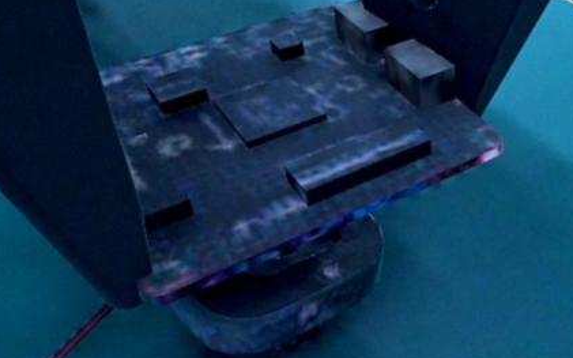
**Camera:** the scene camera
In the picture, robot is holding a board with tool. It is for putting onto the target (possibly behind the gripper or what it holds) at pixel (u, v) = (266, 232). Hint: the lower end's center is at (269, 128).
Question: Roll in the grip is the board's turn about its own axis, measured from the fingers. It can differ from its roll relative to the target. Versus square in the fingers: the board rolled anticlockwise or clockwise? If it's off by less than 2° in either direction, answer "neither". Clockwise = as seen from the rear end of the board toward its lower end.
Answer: clockwise

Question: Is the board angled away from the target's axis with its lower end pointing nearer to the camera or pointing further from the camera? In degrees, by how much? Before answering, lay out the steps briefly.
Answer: Lower end at (269, 128)
10 mm back along its center line: (253, 50)
If it were straight, that would be at (271, 48)
The difference has a component of 2.3 px nearer to the camera
At about 4.56 px/mm, that's 2.3 / 4.56 = 0.5 mm
Its rear end leans asin(0.5 / 10) = 3° that way, so its lower end points further from the camera
So: further, 3°

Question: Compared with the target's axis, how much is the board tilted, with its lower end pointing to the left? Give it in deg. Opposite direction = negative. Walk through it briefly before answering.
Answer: Lower end at (269, 128)
10 mm back along its center line: (253, 50)
If it were straight, that would be at (271, 48)
The difference has a component of 17.8 px to the left
At about 10.24 px/mm, that's 17.8 / 10.24 = 1.7 mm
Its rear end leans asin(1.7 / 10) = 10° that way, so its lower end points to the right
So: -10

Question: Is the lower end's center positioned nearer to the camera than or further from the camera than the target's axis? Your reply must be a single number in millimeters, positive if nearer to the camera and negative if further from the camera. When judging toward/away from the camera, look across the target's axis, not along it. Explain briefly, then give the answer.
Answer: Lower end at (269, 128), target at (266, 232)
Gap along the axis ≈ 15.2 mm
Pushed straight on, it lands at (266, 231)
Its miss has a component of 1.0 px further from the camera
Scale that way ≈ 5.38 px/mm
Offset = 1.0 / 5.38 = 0.2 mm
So: -0.2

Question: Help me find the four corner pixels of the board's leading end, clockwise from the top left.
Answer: (38, 102), (340, 14), (508, 155), (151, 318)
